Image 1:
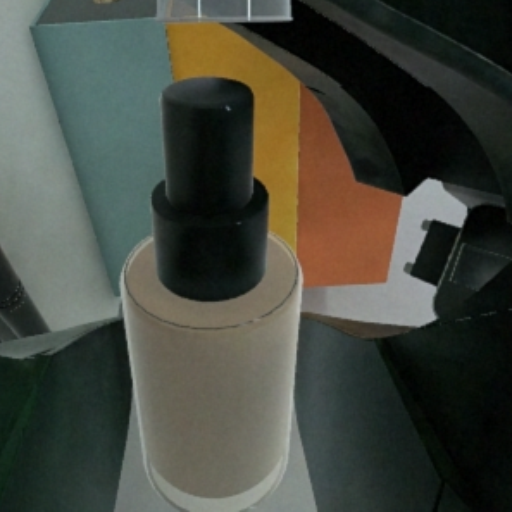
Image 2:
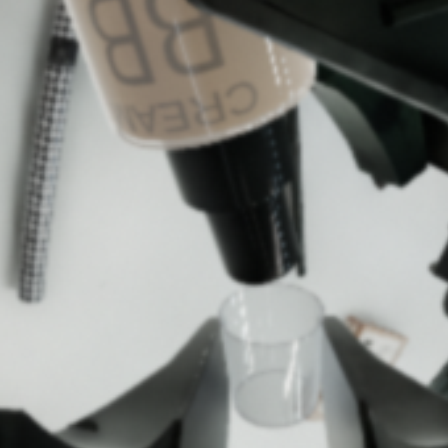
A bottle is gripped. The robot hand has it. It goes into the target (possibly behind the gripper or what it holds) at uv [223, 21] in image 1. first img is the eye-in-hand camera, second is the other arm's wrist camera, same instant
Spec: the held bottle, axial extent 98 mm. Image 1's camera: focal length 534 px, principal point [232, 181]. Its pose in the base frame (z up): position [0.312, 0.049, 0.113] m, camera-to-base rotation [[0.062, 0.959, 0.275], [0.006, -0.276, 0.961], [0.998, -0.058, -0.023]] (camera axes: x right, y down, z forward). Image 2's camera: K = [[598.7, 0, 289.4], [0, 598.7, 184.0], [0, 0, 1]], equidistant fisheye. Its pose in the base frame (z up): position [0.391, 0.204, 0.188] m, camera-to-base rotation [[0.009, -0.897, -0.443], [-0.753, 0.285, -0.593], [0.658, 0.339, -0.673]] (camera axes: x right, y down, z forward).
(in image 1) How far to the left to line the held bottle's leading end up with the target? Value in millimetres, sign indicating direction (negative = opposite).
-3
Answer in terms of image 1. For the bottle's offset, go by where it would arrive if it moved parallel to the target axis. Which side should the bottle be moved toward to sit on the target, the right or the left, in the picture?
right
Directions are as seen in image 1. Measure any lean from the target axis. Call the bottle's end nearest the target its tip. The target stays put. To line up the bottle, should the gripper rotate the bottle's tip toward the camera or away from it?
Rotate the tip 14° away from the camera.
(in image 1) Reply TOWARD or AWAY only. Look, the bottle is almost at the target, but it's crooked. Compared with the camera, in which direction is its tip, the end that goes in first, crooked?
TOWARD
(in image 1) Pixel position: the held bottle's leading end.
[206, 89]
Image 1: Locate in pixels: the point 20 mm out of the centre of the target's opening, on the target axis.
[225, 140]
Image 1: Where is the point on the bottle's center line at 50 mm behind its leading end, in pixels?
[212, 310]
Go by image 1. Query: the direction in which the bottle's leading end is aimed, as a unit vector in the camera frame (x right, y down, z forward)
[0.00, -0.87, -0.49]
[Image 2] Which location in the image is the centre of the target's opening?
[271, 311]
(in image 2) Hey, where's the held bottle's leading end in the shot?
[262, 261]
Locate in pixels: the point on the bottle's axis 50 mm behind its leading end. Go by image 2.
[194, 32]
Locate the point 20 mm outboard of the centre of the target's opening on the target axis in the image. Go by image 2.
[267, 229]
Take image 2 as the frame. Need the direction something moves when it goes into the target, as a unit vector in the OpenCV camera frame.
[0.02, 0.91, 0.41]
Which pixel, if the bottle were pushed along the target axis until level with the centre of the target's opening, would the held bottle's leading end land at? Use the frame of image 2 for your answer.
[265, 304]
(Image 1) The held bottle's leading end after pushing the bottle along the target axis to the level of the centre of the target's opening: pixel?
[205, 21]
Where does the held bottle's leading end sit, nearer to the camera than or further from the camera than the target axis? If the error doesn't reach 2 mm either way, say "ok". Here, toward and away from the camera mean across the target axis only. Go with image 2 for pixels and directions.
further
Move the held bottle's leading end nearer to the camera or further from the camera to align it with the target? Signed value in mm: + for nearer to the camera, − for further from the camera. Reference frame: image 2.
3
